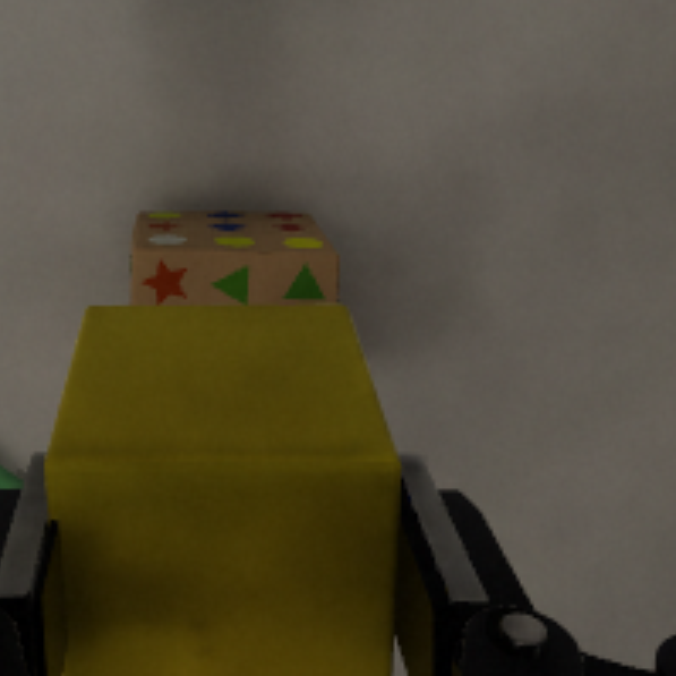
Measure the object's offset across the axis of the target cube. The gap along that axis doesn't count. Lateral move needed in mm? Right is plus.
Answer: 5.0 mm
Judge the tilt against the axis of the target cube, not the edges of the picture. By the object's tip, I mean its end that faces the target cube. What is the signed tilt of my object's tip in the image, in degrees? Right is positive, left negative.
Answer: 2.1°
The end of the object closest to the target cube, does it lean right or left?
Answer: It leans right.
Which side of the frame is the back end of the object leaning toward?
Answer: Left
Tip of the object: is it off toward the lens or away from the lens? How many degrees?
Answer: Toward the lens, 10.2°
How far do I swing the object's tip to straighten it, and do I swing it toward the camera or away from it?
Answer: 10.2°, away from the camera
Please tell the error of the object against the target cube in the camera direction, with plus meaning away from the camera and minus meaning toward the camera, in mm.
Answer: -9.1 mm
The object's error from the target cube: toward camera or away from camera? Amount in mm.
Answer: Toward camera, 9.1 mm.
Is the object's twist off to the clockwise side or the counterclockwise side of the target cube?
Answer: counterclockwise
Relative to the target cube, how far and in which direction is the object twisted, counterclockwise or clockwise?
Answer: It's twisted 3.0° counterclockwise.
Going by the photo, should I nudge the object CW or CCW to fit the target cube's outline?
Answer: Nudge it 3.0° CW.
